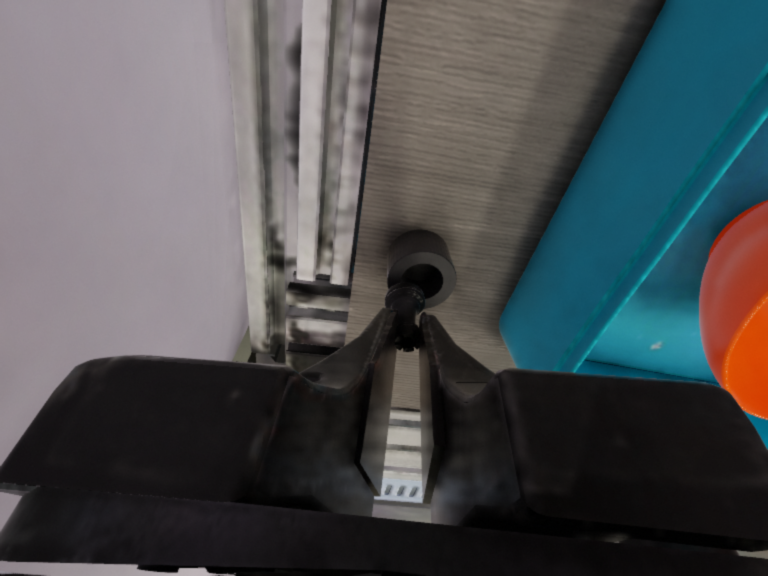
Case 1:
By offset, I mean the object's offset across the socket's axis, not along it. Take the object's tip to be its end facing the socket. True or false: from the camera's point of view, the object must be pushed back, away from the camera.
False
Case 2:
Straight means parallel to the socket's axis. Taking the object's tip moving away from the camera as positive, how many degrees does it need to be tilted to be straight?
6°
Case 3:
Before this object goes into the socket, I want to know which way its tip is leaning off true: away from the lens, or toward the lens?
Toward the lens
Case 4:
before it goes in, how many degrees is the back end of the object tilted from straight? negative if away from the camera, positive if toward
-6°
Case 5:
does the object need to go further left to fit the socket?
no
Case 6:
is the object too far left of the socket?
yes
